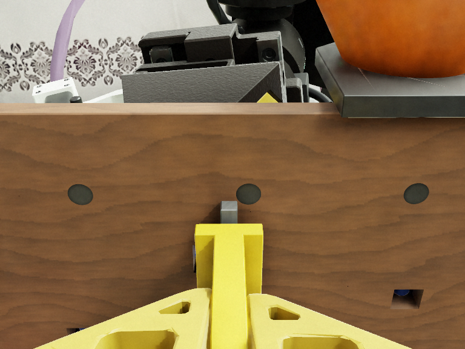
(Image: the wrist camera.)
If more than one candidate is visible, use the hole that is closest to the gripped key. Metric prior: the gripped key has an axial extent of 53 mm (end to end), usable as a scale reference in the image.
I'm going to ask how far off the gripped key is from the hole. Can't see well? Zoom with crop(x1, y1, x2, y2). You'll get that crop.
crop(70, 79, 340, 349)
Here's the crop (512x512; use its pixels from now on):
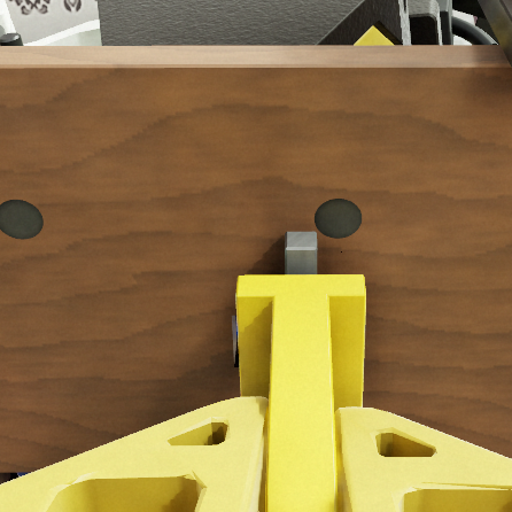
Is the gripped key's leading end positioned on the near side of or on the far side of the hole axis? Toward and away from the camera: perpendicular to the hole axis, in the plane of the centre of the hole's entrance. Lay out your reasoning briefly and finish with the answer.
Leading end at [301, 281], hole at [299, 341]
Gap along the axis ≈ 0.7 mm
Pushed straight in, it lands at [301, 278]
Its miss has a component of 62.6 px to the near side
Scale that way ≈ 5.89 px/mm
Offset = 62.6 / 5.89 = 10.6 mm
Answer: near side
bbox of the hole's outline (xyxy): [232, 315, 365, 366]
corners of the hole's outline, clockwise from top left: [232, 315], [365, 315], [363, 365], [234, 366]
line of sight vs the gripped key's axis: 36°
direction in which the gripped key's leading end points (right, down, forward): [-0.01, -0.50, 0.86]
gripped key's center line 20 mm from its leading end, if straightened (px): [301, 389]
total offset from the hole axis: 10.6 mm
